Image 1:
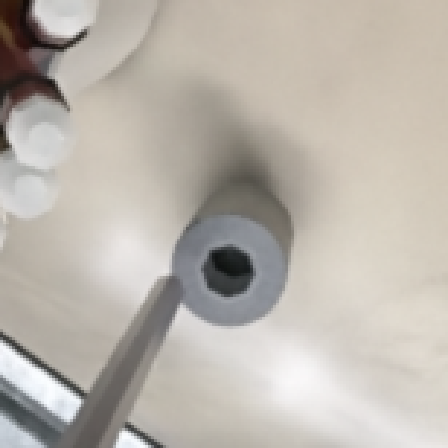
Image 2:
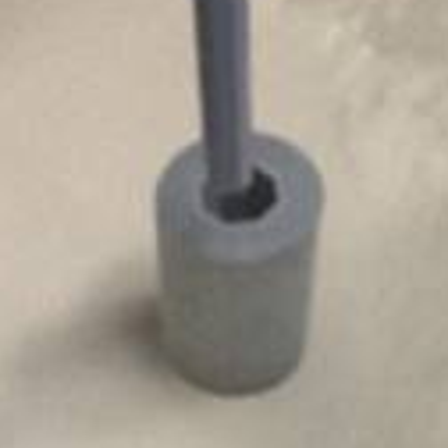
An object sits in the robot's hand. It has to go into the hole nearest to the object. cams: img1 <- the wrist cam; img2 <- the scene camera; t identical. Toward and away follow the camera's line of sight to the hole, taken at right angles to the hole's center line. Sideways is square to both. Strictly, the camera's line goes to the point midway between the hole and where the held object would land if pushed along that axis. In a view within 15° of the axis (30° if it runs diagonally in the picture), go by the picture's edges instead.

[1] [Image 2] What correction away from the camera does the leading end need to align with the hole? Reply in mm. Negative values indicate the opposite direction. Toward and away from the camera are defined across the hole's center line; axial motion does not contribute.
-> 11.1
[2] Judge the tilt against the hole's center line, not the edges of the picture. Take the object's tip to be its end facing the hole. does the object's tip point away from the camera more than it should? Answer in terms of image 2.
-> no
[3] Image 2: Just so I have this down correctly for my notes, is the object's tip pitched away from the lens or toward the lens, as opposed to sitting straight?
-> Toward
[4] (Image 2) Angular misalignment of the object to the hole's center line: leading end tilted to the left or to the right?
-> right
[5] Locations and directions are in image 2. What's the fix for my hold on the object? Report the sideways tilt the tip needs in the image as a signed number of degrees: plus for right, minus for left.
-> -3°
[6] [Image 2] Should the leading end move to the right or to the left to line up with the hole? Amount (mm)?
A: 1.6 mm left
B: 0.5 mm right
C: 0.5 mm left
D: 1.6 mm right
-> D
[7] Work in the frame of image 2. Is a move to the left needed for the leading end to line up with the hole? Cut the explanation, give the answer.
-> no
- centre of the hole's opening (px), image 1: (228, 271)
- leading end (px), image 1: (169, 290)
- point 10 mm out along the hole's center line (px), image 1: (223, 282)
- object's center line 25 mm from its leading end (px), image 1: (154, 317)
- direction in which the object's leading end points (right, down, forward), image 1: [0.11, -0.15, 0.98]
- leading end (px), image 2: (228, 181)
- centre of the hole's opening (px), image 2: (238, 193)
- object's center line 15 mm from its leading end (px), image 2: (225, 103)
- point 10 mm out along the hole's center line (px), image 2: (240, 150)
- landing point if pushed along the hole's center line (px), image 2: (227, 249)
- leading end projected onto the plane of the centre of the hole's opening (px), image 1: (179, 271)
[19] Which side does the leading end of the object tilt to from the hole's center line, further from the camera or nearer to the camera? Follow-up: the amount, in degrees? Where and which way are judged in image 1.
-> 4° further
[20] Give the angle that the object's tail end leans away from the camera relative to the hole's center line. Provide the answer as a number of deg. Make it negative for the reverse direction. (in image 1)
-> -4
